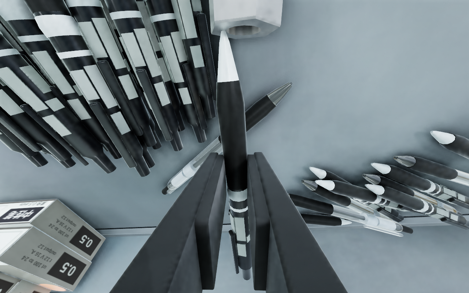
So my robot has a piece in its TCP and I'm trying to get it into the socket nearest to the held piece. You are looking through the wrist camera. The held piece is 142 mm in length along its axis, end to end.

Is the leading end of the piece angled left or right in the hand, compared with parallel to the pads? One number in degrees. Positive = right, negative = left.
-3.7
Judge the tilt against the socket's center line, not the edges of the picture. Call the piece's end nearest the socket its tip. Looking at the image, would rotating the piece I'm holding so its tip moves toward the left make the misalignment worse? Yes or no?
Yes
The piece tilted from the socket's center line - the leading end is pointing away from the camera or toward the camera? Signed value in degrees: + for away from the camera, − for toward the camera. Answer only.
-1.7
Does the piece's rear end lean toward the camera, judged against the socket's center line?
no
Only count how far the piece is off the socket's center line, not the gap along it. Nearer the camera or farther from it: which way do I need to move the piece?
Farther from it.
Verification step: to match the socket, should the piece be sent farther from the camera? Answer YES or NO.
YES
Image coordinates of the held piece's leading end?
(223, 31)
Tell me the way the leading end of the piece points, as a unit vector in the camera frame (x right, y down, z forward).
[-0.09, -0.90, -0.42]
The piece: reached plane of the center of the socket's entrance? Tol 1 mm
yes
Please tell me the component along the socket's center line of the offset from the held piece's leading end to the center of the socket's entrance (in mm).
1
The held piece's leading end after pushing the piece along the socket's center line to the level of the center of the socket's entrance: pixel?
(223, 28)
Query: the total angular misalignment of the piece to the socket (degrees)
4.4
